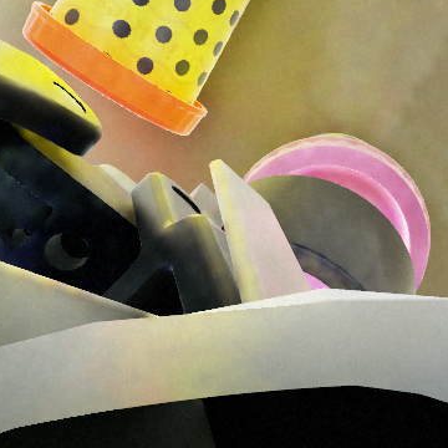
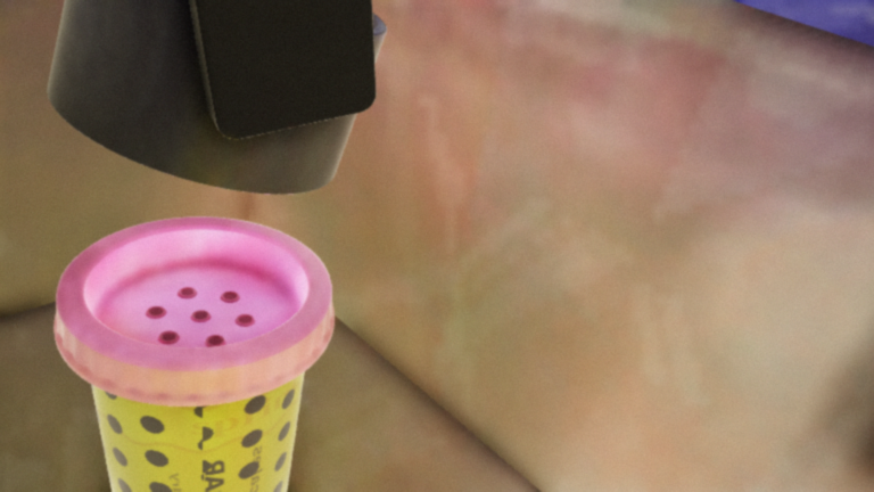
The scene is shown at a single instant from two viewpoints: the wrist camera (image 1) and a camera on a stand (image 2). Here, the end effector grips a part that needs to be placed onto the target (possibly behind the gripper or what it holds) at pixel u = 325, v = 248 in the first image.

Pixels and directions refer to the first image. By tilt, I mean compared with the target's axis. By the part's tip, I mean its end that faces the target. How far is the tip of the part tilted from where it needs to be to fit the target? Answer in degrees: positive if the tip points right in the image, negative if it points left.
+9°
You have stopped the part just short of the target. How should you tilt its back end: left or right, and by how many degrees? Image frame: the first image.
Right, 9°
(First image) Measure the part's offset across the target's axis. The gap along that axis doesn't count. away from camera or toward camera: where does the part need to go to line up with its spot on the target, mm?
away from camera, 3.7 mm
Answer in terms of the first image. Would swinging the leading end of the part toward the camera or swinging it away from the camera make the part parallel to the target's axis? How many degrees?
away, 12°
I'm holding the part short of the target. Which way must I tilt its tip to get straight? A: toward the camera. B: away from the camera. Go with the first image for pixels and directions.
B
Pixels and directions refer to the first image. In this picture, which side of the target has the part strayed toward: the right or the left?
It has strayed toward the left.
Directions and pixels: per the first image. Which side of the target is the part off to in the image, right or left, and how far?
Left, 3.9 mm
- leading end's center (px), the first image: (303, 277)
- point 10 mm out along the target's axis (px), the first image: (324, 261)
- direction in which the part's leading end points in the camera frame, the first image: [0.24, -0.47, 0.85]
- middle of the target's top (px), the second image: (200, 278)
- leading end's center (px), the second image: (200, 128)
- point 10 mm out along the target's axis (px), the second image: (199, 233)
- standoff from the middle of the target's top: 33.0 mm
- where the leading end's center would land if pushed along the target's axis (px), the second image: (202, 294)
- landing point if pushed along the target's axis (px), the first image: (312, 231)
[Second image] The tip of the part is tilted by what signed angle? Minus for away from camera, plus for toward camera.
+3°
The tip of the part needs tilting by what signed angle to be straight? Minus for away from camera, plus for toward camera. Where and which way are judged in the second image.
-3°
